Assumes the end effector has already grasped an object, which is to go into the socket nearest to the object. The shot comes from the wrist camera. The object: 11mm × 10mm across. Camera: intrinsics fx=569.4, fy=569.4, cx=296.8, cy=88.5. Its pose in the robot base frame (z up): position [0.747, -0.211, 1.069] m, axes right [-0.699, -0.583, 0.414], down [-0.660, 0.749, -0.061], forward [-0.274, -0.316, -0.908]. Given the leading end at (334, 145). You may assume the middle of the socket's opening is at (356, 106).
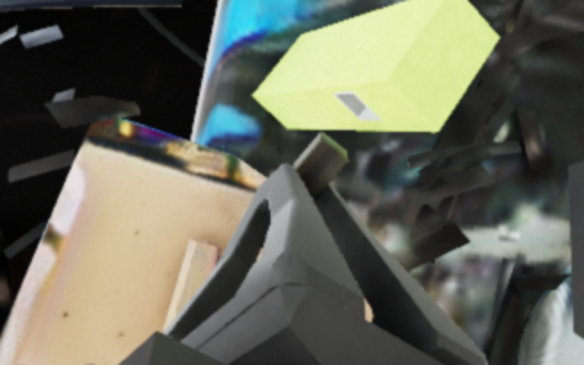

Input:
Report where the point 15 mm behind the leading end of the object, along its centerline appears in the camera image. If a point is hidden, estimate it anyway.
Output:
(305, 180)

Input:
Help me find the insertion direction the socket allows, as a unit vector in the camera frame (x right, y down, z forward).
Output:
[0.58, -0.75, 0.32]

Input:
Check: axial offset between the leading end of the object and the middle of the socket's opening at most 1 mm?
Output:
no

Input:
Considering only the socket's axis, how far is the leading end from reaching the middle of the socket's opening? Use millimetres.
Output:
16.2 mm

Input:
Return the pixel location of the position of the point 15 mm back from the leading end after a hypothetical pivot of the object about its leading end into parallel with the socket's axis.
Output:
(307, 182)

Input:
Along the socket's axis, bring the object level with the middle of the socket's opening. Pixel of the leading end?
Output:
(362, 106)

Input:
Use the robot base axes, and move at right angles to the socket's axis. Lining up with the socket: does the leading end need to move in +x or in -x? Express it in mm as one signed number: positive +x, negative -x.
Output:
0.4

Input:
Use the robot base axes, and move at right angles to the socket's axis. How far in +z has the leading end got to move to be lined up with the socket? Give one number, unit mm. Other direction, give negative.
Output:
-3.7

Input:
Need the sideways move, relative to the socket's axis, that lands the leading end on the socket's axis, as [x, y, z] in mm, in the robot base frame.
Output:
[0.4, 0.0, -3.7]

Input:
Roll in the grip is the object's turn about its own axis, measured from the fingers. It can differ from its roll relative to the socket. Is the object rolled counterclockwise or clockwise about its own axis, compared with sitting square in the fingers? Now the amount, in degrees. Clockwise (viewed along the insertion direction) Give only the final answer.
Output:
counterclockwise, 14°

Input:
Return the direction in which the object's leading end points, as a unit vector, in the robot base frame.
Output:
[0.11, -0.89, 0.45]

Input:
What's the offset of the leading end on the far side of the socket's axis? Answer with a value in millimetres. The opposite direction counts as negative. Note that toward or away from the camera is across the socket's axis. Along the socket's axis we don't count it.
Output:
-3.3

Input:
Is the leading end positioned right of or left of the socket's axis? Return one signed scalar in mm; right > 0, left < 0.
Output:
1.8

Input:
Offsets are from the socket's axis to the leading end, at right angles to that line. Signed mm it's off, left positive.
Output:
-1.8 mm

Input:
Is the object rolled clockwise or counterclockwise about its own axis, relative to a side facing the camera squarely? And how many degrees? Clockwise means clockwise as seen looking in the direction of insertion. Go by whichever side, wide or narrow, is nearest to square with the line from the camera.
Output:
clockwise, 12°

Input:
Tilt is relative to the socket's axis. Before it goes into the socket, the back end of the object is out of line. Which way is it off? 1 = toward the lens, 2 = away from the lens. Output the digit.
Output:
2

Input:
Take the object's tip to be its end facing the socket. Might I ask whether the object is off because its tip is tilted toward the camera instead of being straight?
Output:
Yes
